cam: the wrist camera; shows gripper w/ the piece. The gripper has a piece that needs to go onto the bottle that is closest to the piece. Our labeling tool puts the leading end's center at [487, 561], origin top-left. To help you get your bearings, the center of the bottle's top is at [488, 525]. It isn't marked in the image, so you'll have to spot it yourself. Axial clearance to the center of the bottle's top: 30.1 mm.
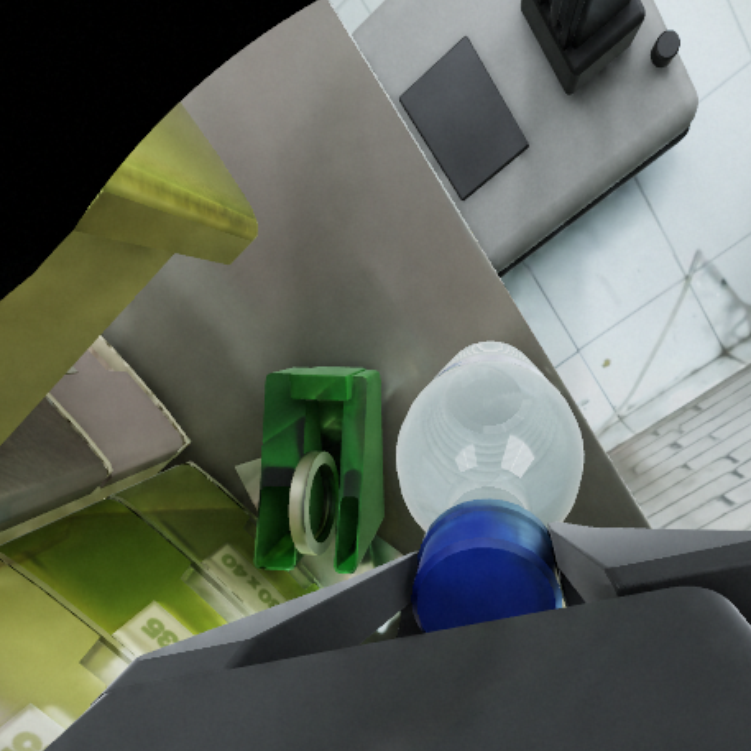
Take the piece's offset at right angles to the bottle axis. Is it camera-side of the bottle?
Yes.
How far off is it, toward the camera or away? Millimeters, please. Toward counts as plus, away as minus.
+3.1 mm
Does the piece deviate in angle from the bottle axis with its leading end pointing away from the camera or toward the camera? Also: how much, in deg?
2 deg toward
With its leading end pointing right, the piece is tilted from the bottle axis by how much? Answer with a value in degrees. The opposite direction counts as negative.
1
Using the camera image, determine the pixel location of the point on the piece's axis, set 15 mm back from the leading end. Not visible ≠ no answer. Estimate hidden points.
[486, 595]
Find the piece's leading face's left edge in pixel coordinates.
[419, 559]
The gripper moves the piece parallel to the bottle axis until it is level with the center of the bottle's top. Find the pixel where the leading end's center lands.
[488, 516]
